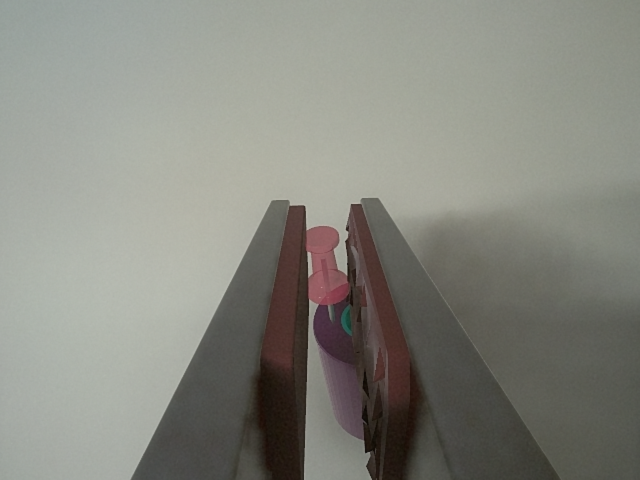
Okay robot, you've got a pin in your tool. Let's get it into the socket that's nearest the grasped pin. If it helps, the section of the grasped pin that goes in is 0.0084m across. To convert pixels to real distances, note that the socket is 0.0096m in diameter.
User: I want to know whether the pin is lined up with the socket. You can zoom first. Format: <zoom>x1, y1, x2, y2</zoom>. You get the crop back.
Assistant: <zoom>260, 190, 490, 420</zoom>
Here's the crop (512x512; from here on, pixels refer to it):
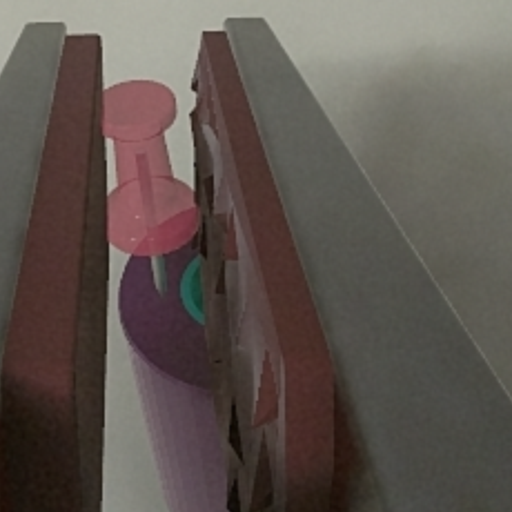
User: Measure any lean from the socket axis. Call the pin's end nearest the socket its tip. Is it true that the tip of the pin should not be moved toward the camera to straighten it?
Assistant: Yes
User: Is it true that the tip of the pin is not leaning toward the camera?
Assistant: No
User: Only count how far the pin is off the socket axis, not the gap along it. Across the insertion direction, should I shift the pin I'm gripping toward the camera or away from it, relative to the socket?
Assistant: I should shift it away from the camera.
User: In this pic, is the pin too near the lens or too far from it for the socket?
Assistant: Too near
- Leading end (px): [163, 302]
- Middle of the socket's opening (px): [237, 286]
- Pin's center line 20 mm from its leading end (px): [138, 137]
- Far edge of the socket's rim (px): [230, 249]
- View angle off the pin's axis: 43.0 degrees
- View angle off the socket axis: 38.1 degrees
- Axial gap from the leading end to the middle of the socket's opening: 2.5 mm
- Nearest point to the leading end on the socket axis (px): [235, 269]
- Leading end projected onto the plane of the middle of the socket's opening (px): [166, 318]
